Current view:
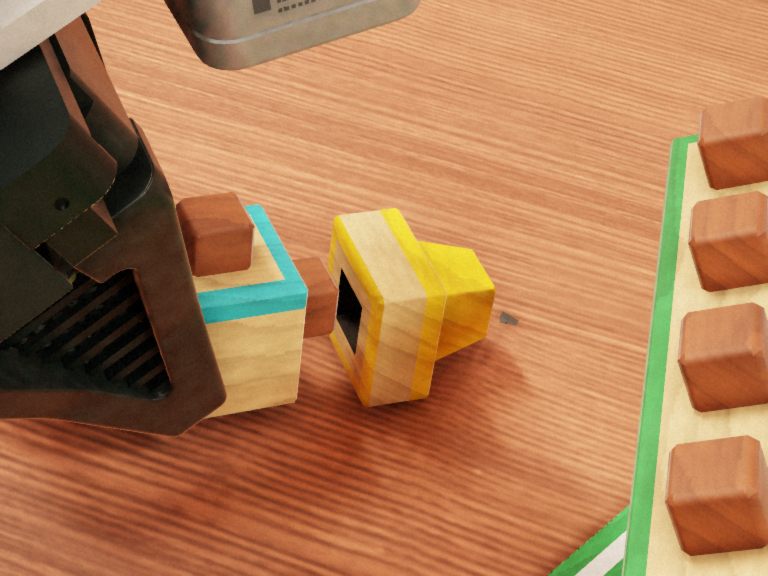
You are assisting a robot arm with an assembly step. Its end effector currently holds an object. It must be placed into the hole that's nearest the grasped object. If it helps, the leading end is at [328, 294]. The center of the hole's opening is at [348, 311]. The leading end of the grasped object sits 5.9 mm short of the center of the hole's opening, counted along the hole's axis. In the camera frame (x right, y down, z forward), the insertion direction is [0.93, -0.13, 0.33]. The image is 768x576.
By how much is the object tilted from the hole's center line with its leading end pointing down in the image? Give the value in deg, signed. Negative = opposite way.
-1

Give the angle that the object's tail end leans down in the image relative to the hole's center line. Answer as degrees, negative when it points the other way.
+1

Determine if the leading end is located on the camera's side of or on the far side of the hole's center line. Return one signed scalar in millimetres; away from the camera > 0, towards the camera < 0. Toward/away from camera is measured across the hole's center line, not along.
-6

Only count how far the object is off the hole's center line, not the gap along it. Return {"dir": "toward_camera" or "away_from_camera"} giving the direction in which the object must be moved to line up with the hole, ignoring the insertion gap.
{"dir": "away_from_camera"}

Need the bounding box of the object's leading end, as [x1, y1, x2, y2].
[315, 251, 342, 337]

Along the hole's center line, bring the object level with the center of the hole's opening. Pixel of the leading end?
[354, 291]

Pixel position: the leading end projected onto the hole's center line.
[323, 315]

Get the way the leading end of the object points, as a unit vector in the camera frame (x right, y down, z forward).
[0.93, -0.15, 0.35]

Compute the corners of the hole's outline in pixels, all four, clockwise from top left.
[341, 267], [362, 307], [355, 356], [334, 315]

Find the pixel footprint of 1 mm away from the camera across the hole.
1.4
